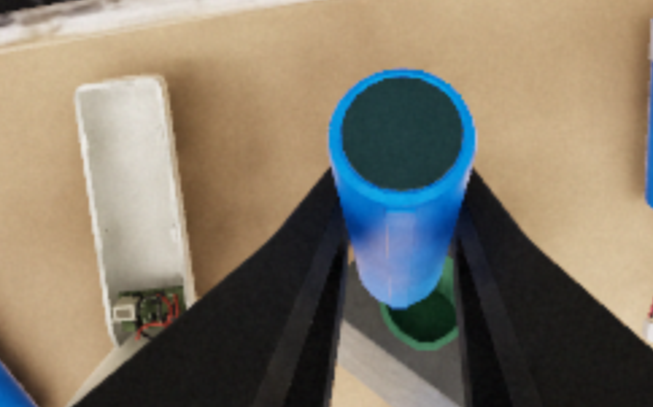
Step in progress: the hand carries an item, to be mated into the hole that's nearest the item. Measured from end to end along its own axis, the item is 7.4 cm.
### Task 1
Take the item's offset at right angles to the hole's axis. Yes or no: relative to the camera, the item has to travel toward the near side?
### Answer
No

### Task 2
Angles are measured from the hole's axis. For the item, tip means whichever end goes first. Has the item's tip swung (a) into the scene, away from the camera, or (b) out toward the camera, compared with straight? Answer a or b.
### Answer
a

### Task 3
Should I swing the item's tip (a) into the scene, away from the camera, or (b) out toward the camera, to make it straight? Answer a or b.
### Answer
b

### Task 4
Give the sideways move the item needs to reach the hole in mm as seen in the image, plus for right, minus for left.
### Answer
+7.4 mm

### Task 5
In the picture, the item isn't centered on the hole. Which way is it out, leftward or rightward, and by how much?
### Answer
Leftward, 7.4 mm

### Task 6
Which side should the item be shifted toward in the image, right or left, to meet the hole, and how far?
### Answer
Right, 7.4 mm
